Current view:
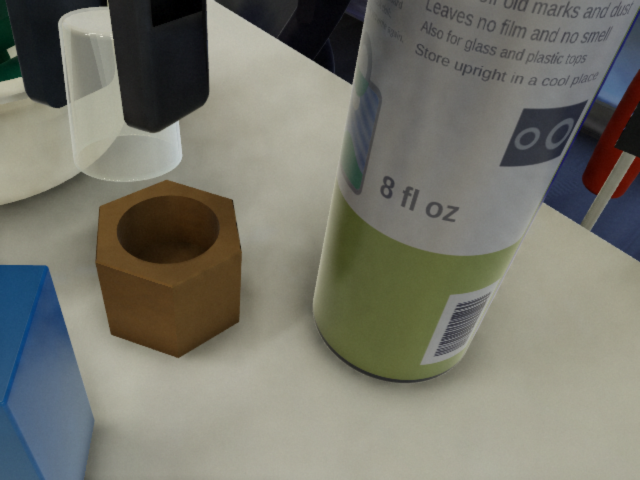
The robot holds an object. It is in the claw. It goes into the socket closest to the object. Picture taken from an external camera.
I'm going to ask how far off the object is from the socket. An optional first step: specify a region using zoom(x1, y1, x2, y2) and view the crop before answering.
zoom(0, 60, 320, 380)
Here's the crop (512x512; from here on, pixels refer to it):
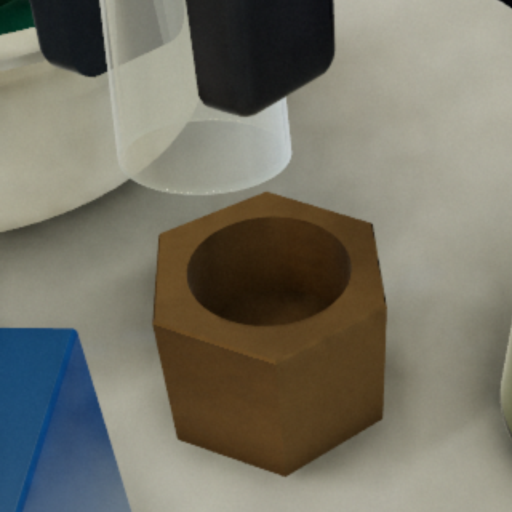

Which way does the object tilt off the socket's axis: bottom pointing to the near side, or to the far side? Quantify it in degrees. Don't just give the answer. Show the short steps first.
If it were straight, the object would be seen about 54° from end-on
It's seen about 63° from end-on
Its upper end leans 63 - 54 = 9° to the far side, so its bottom points to the near side
Answer: near side, 9 degrees

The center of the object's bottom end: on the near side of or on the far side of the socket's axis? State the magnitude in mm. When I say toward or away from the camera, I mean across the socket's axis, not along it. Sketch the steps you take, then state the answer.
Bottom at (206, 154), socket at (270, 268)
Gap along the axis ≈ 27.0 mm
Pushed straight in, it lands at (224, 284)
Its miss has a component of 12.3 px to the near side
Scale that way ≈ 4.01 px/mm
Offset = 12.3 / 4.01 = 3.1 mm
Answer: near side, 3.1 mm

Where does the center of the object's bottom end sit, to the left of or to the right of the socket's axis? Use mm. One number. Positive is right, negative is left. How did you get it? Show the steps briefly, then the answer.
Bottom at (206, 154), socket at (270, 268)
Gap along the axis ≈ 27.0 mm
Pushed straight in, it lands at (224, 284)
Its miss has a component of 47.7 px left
Scale that way ≈ 6.07 px/mm
Offset = 47.7 / 6.07 = 7.9 mm
Answer: -7.9
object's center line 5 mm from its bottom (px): (203, 123)
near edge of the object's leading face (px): (209, 195)
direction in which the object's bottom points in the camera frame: [-0.09, 0.82, 0.57]
